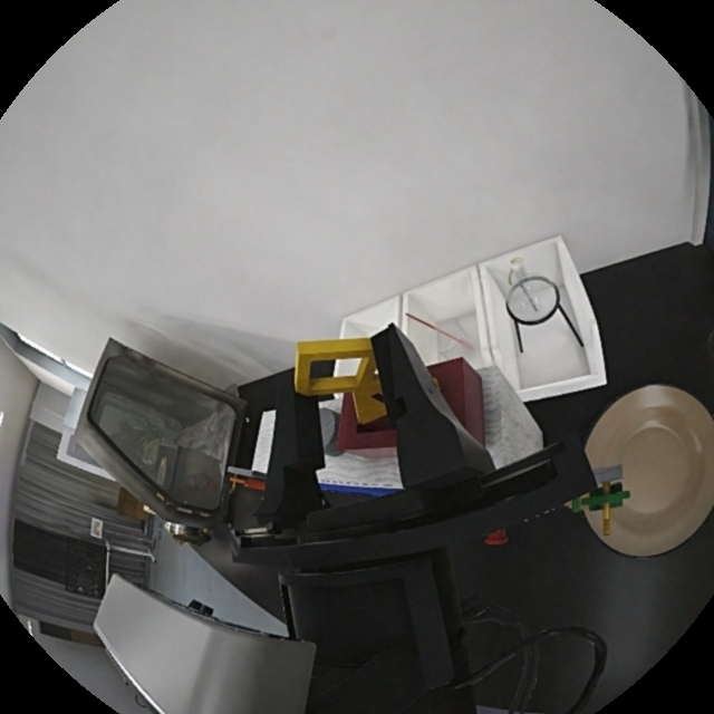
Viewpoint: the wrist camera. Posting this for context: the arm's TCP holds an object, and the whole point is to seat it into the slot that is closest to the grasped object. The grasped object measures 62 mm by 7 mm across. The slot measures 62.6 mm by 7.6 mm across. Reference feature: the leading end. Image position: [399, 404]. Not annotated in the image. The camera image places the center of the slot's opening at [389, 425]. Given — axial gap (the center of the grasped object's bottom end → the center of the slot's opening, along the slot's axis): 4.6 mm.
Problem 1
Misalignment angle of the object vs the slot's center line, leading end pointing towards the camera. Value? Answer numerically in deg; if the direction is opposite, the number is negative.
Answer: -9.4

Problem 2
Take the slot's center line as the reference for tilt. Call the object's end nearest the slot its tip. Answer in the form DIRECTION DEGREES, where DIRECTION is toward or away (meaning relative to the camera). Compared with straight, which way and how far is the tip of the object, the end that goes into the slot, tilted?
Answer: away 9.4

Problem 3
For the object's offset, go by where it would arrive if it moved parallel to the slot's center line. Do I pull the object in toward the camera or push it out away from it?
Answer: Push it out away from the camera, 3.4 mm.

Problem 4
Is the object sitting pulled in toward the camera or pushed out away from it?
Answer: Pulled in toward the camera, 3.4 mm.

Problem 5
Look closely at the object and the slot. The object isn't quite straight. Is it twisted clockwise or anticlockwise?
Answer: anticlockwise

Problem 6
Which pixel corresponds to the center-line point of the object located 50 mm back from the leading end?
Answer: [360, 382]

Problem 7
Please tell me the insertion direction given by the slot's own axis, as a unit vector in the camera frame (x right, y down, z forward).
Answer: [0.66, 0.41, 0.64]

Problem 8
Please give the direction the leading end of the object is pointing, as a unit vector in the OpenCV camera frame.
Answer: [0.55, 0.36, 0.75]

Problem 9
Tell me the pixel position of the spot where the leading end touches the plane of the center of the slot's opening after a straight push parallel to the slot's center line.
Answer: [403, 405]

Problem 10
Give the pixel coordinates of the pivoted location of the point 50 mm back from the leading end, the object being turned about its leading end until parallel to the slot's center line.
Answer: [350, 377]

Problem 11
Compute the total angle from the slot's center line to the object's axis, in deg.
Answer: 9.4°
